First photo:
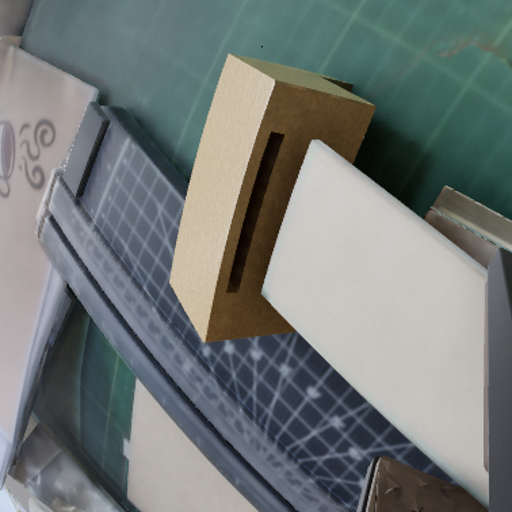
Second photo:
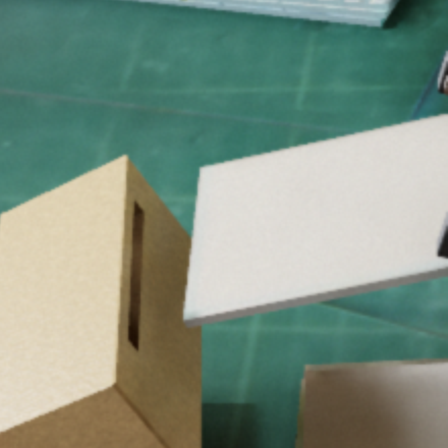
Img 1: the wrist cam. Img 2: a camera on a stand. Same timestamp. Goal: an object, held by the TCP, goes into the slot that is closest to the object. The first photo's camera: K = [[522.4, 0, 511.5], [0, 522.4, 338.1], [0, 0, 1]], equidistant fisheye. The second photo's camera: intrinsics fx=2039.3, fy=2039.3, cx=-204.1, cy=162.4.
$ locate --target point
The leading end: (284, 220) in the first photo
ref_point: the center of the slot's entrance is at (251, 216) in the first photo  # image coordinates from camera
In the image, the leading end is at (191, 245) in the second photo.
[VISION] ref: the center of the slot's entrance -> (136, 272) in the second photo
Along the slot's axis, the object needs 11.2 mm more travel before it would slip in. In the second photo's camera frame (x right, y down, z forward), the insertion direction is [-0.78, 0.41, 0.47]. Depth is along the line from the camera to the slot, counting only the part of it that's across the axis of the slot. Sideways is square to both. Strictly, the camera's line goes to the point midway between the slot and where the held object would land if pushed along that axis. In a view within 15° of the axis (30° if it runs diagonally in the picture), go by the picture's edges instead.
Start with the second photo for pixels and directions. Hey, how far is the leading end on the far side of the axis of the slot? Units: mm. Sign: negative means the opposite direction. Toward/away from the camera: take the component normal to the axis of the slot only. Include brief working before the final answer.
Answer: The second photo: leading end at (191, 245), slot at (136, 272)
The first photo: leading end at (284, 220), slot at (251, 216)
Let g be the gap along the axis, d the offset away from the second photo's camera, and s the offset downward in the second photo
s ≈ -0.4 mm
In the second photo it looks 12.3 mm out along the axis: 0.93 g + 0.36 d = 12.3
In the first photo it looks -5.2 mm across the axis (down is positive): -1.0 d - 0.05 s = -5.2
Solving: g = 11.2 mm, d = 5.2 mm
So: +5.2
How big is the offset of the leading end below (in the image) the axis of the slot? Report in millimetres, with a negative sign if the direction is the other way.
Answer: -0.4
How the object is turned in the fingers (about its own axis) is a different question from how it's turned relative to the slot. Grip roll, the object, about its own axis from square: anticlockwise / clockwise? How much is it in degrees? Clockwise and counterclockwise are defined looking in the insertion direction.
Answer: 7 deg anticlockwise
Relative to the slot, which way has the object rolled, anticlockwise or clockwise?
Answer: Anticlockwise
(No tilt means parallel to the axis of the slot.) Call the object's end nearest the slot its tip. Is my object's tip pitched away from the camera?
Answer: No.
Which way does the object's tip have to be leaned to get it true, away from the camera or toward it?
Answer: Away
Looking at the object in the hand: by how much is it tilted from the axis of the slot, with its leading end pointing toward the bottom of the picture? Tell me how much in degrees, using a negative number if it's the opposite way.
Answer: -12
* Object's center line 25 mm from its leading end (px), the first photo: (352, 282)
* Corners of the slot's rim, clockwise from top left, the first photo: (270, 131), (285, 133), (238, 292), (225, 293)
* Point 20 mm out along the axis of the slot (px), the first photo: (286, 255)
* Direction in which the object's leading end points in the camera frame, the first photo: [-0.76, -0.62, 0.20]
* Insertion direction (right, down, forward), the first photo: [-0.71, -0.58, 0.40]
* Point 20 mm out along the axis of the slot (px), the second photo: (222, 234)
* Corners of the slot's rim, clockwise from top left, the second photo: (133, 199), (144, 211), (138, 352), (127, 338)
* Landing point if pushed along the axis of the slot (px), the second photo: (143, 266)
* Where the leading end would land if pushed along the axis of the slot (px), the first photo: (265, 200)
